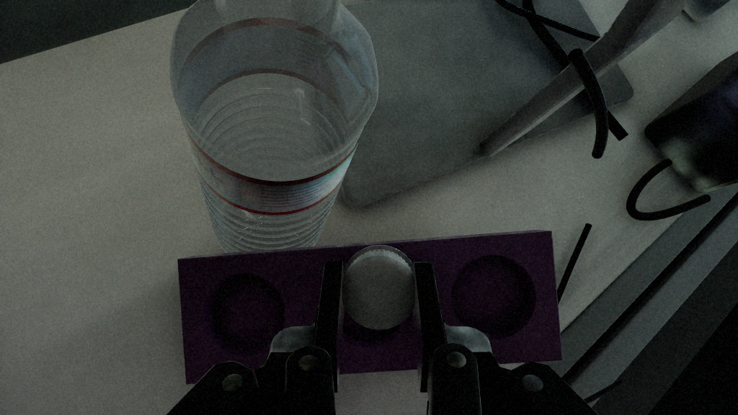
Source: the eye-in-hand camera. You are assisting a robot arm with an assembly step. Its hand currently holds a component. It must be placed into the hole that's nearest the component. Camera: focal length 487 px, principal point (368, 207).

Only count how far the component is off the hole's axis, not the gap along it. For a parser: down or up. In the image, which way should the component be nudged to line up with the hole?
down
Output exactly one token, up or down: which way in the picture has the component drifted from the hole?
up
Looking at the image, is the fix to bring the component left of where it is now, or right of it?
The fix is to bring it left.
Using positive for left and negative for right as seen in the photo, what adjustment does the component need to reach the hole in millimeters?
+5 mm
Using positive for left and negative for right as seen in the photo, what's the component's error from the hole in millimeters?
-5 mm
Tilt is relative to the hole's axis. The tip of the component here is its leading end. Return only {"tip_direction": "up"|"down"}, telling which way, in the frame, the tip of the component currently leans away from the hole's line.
{"tip_direction": "up"}
